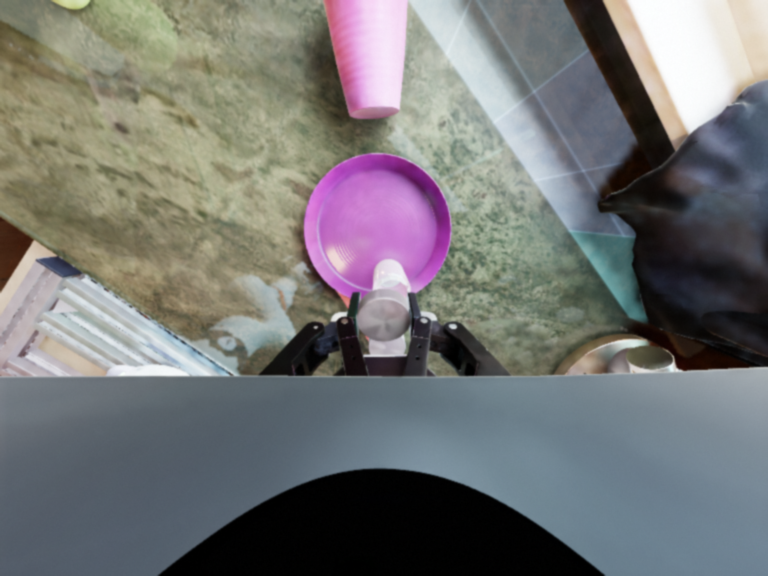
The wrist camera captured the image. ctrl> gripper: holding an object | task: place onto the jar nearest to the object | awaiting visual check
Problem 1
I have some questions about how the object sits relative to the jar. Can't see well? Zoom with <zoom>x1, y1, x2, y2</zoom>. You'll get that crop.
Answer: <zoom>310, 220, 430, 340</zoom>
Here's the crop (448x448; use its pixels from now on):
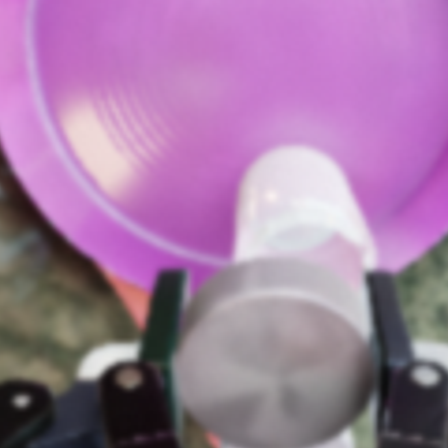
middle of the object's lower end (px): (275, 337)
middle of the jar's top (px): (307, 281)
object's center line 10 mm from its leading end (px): (275, 364)
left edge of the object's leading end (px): (181, 346)
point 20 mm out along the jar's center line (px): (312, 308)
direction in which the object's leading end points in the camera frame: [-0.01, -0.49, 0.87]
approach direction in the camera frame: [-0.03, -0.32, 0.95]
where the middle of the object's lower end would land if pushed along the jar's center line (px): (270, 266)
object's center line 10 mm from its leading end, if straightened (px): (276, 356)
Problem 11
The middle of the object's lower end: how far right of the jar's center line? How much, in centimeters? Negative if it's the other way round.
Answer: -0.98
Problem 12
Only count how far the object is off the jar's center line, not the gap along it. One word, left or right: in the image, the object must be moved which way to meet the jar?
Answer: right
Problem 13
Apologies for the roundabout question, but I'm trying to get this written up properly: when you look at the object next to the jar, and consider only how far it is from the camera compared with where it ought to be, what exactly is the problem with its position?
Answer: It's too close to the camera
